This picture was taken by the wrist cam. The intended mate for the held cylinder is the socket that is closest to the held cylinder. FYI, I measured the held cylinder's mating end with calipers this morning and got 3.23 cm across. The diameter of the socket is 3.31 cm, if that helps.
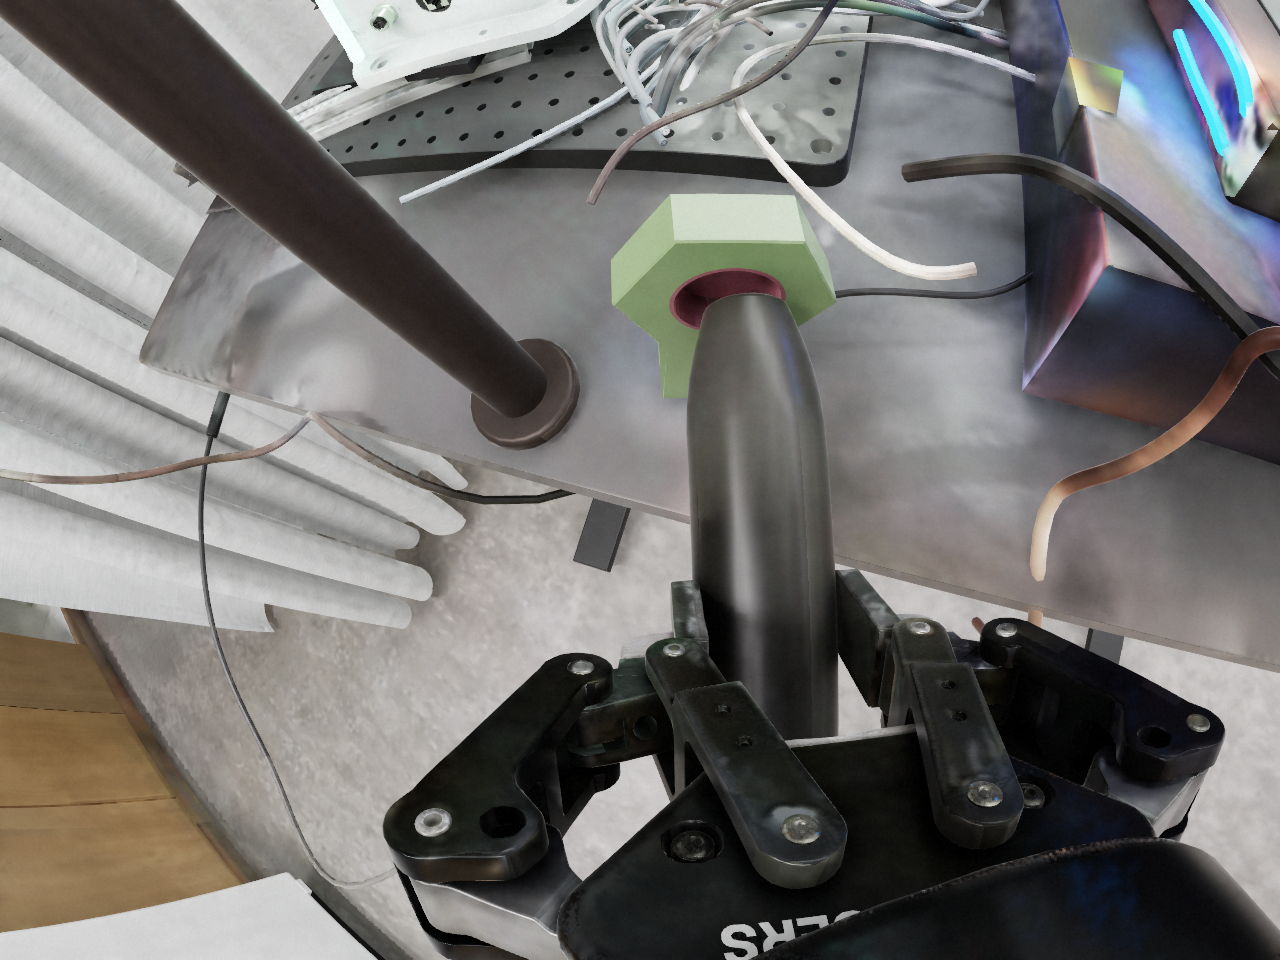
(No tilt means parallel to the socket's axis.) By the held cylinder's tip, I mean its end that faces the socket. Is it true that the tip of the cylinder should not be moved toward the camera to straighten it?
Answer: Yes
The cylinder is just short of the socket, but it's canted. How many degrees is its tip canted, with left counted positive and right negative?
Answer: -2°
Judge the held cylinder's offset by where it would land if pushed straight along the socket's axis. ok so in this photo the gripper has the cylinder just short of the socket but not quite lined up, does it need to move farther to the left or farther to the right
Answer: farther to the left
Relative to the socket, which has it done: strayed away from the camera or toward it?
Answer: toward
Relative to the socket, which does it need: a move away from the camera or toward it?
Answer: away
